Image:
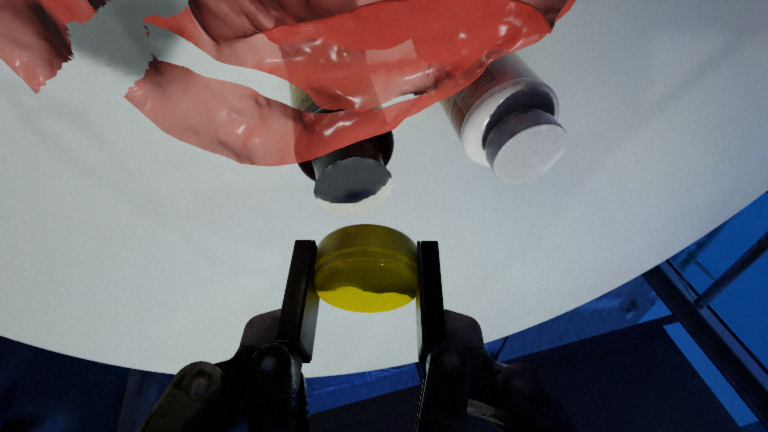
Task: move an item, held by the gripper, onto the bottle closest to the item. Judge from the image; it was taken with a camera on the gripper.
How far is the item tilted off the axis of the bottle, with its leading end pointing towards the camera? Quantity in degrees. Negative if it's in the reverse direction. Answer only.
0
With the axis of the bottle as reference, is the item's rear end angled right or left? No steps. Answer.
Left
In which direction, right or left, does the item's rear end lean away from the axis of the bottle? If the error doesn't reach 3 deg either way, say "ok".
Left
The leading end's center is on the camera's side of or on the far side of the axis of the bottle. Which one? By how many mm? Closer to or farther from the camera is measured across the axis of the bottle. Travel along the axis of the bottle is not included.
Far side, 0.2 mm
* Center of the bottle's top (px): (354, 188)
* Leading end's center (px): (367, 255)
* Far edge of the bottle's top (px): (359, 214)
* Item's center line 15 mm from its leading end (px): (366, 290)
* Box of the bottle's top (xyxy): [314, 158, 392, 215]
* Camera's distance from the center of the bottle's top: 17.2 cm
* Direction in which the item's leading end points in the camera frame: [0.01, -0.77, 0.64]
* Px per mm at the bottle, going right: 2.2
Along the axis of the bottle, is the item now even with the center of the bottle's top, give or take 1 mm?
No
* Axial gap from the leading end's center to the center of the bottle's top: 37.1 mm
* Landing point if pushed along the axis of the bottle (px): (353, 189)
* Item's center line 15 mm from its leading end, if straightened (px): (375, 288)
